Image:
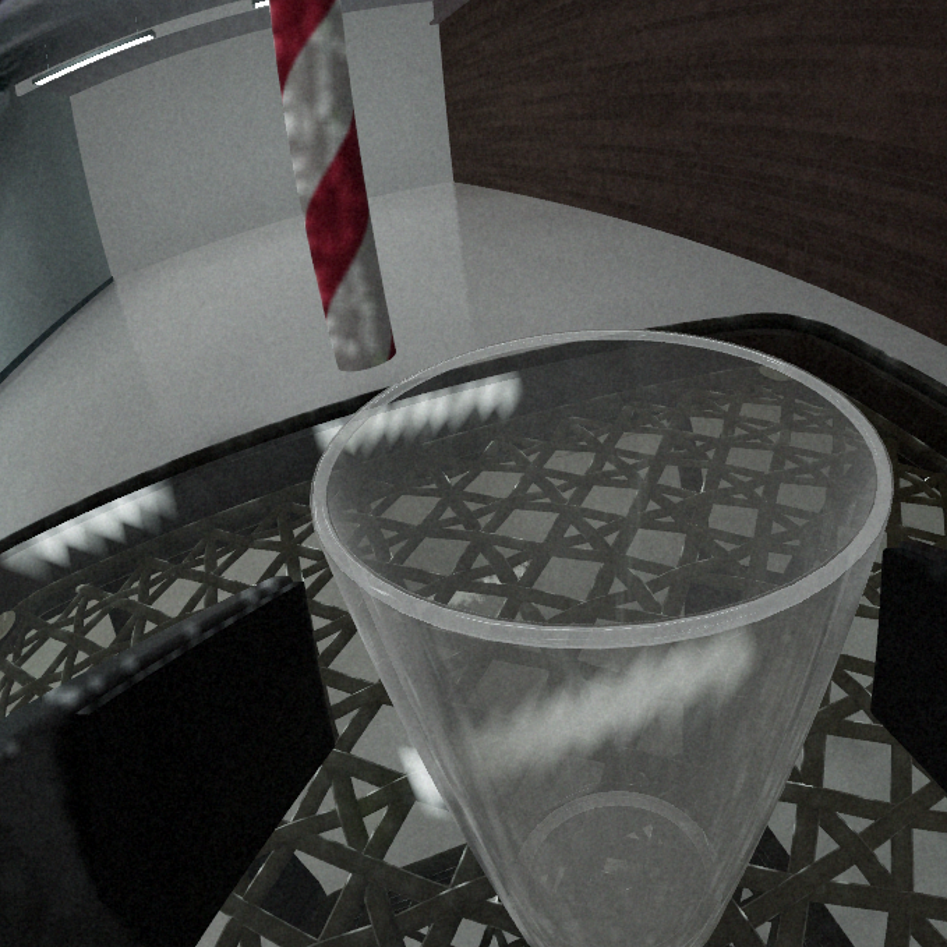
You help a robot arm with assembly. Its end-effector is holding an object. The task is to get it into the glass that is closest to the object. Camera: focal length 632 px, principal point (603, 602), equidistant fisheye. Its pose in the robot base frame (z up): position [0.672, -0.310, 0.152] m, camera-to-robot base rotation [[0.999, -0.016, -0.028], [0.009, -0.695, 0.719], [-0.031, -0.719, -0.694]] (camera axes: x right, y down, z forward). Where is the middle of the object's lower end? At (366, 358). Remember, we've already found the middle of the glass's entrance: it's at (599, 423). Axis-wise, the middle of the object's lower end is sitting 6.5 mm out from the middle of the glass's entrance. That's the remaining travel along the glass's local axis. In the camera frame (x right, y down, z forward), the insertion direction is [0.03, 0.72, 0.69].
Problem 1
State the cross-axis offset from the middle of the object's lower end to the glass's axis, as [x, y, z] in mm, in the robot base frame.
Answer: [24.8, -6.0, 0.0]
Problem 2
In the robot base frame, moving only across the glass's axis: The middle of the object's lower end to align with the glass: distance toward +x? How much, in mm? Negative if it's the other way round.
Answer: 24.8
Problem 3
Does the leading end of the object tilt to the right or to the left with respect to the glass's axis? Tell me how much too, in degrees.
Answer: 0.5 degrees right
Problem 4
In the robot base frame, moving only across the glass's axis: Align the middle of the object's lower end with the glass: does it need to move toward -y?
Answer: Yes
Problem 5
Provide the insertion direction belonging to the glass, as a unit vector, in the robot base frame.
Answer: [0.00, 0.00, -1.00]
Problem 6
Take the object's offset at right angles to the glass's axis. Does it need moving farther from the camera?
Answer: No.
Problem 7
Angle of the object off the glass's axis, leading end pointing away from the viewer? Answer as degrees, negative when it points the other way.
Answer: 0.3
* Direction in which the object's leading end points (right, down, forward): [0.04, 0.71, 0.70]
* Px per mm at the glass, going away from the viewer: 5.0
